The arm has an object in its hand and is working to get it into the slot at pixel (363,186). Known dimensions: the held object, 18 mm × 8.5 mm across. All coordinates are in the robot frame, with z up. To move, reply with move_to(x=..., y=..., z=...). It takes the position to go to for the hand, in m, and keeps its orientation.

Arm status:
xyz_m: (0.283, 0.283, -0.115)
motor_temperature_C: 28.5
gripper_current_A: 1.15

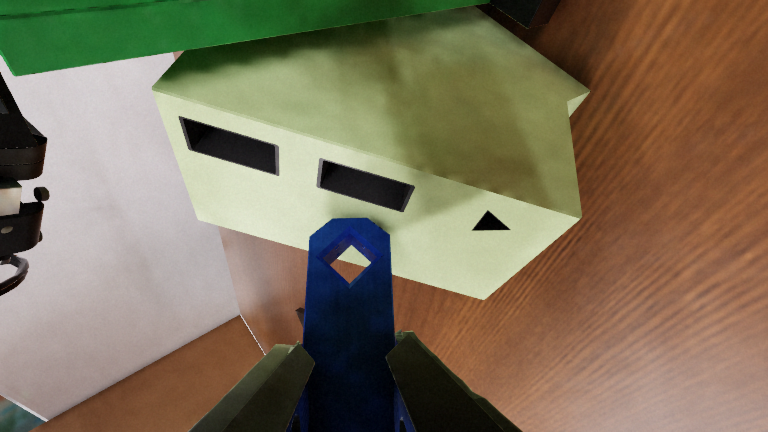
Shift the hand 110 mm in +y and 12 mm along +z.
move_to(x=0.283, y=0.393, z=-0.103)
